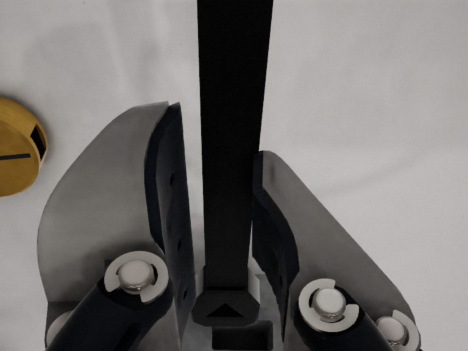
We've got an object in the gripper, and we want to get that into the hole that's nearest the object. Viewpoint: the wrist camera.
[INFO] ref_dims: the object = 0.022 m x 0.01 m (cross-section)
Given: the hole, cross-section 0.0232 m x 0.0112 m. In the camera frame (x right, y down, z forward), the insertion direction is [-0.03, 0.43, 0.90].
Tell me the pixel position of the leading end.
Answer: (224, 313)

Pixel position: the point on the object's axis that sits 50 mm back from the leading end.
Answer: (227, 239)

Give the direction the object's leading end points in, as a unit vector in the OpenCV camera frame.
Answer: [-0.03, 0.60, 0.80]

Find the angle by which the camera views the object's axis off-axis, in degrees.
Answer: 23°

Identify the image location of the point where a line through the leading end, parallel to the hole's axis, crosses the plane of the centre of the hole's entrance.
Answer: (223, 325)

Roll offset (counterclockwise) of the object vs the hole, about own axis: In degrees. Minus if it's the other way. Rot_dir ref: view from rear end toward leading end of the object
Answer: 1

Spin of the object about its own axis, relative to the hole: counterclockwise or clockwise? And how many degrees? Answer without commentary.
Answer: Counterclockwise, 1°

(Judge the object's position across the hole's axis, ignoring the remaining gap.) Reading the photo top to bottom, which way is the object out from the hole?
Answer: Toward the top

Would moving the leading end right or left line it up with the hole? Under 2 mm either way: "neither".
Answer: Right

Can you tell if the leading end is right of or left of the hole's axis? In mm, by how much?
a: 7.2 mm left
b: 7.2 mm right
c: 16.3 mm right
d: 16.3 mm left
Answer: a

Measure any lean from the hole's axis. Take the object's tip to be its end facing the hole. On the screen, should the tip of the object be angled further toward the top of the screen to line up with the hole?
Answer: Yes

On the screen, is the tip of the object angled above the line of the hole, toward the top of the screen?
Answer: No
